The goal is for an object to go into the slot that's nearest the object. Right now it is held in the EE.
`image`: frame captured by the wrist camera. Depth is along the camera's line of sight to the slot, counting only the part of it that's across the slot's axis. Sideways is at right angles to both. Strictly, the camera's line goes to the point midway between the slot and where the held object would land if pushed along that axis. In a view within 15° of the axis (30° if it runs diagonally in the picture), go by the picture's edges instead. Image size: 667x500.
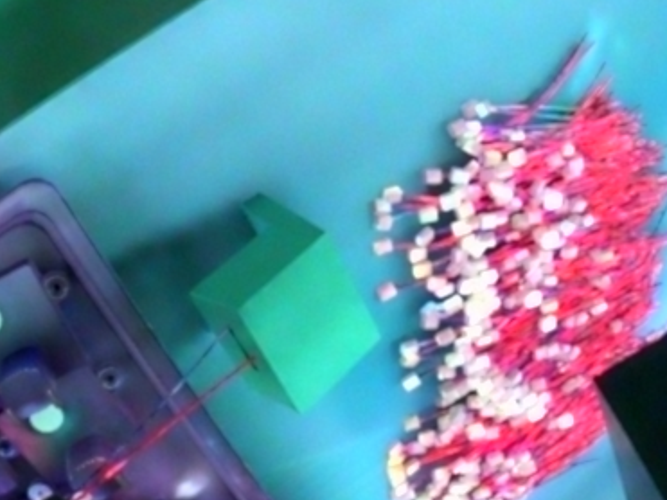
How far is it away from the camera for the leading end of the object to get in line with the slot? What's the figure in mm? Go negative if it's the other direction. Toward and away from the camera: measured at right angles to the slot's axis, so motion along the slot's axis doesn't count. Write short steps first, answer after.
Leading end at (243, 340), slot at (243, 350)
Gap along the axis ≈ 0.7 mm
Pushed straight in, it lands at (245, 338)
Its miss has a component of 9.4 px nearer to the camera
Scale that way ≈ 1.13 px/mm
Offset = 9.4 / 1.13 = 8.3 mm
Answer: 8.3
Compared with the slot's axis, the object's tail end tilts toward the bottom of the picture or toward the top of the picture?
down
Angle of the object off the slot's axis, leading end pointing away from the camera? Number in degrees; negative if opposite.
0
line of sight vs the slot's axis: 74°
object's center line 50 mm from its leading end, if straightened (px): (79, 474)
